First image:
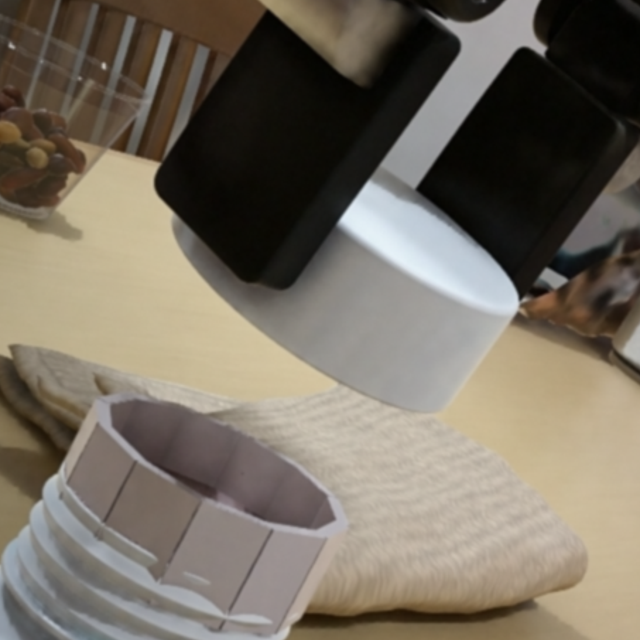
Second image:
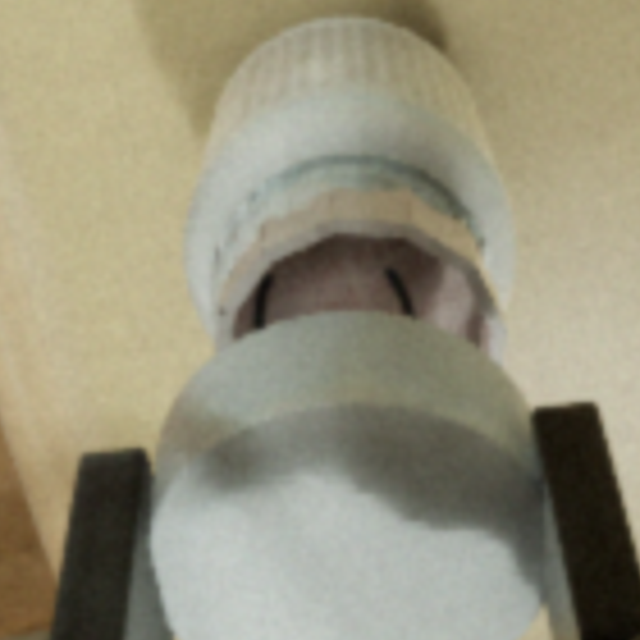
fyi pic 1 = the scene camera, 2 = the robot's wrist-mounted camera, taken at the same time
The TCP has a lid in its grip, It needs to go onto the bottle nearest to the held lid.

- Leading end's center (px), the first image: (313, 308)
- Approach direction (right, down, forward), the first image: [-0.47, 0.87, 0.11]
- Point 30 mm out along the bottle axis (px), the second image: (366, 468)
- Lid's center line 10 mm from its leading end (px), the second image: (350, 529)
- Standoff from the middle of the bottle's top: 25.2 mm
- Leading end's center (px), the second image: (348, 472)
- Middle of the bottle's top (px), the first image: (223, 461)
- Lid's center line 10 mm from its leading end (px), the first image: (356, 248)
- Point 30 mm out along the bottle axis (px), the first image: (325, 268)
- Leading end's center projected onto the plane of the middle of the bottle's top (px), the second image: (346, 378)
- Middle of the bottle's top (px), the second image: (361, 355)
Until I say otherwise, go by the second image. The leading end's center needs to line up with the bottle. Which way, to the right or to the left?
Right
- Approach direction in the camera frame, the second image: [0.05, -0.33, 0.94]
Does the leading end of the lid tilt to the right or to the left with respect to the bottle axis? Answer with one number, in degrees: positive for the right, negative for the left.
0
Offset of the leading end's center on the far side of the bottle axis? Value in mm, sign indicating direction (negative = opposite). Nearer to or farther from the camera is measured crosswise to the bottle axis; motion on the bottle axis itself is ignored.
3.1
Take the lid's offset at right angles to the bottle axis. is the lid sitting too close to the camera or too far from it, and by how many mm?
too far from the camera, 3.1 mm
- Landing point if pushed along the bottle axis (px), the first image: (227, 471)
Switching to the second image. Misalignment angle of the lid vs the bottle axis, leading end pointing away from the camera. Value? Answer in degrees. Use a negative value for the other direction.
-9
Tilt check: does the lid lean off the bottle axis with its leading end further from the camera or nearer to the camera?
Nearer
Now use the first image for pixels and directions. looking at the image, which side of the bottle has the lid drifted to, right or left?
right
